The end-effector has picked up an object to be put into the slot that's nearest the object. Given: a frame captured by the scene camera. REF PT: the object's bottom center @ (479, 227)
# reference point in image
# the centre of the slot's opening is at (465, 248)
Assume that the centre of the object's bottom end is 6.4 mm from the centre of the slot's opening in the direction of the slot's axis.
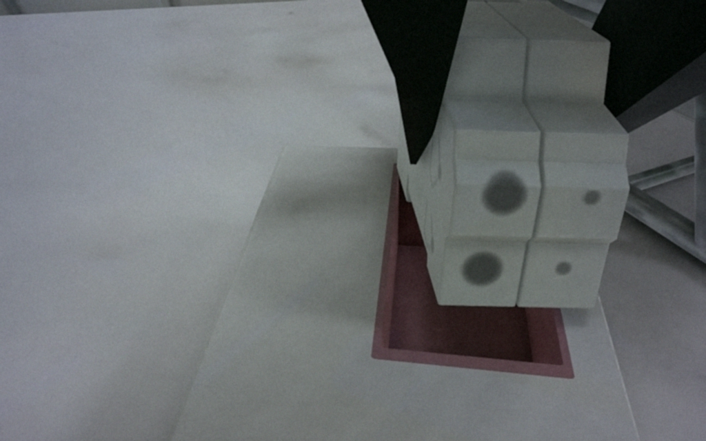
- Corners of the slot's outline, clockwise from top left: (398, 169), (526, 173), (563, 364), (379, 354)
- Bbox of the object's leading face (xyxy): [396, 166, 593, 314]
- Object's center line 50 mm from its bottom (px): (508, 24)
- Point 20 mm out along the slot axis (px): (470, 180)
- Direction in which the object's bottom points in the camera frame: [-0.03, 0.87, 0.50]
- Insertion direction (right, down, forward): [0.02, 0.83, 0.55]
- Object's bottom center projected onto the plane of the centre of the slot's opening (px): (477, 248)
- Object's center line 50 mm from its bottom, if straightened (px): (497, 28)
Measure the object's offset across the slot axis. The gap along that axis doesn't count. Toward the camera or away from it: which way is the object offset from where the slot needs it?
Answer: Away
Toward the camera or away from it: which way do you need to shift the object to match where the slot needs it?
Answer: Toward
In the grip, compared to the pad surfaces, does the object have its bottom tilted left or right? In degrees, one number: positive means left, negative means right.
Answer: -3.8
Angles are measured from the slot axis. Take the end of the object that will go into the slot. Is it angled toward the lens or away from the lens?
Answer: Toward the lens
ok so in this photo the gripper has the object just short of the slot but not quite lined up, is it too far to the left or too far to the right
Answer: too far to the right
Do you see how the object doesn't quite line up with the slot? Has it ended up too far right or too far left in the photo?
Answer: It's ended up too far right.
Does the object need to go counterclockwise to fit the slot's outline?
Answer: No
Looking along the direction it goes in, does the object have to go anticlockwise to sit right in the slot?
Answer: No
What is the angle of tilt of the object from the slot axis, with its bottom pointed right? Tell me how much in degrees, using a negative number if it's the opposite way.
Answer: -2.6
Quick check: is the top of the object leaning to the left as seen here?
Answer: No.
